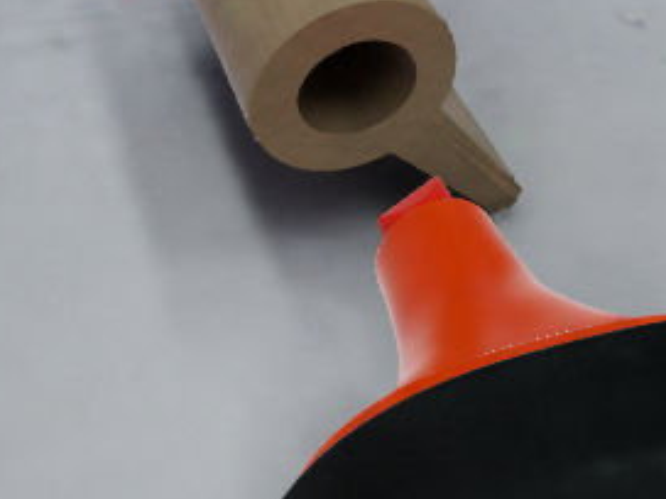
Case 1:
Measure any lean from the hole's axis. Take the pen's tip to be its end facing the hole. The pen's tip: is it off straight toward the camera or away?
Away, by 15°.

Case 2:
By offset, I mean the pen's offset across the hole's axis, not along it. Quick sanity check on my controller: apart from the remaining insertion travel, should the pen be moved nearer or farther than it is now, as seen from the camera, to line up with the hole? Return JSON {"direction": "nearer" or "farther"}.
{"direction": "nearer"}

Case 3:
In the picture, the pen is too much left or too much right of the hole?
Too much left

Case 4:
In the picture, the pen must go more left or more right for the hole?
More right

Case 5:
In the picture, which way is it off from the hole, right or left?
left
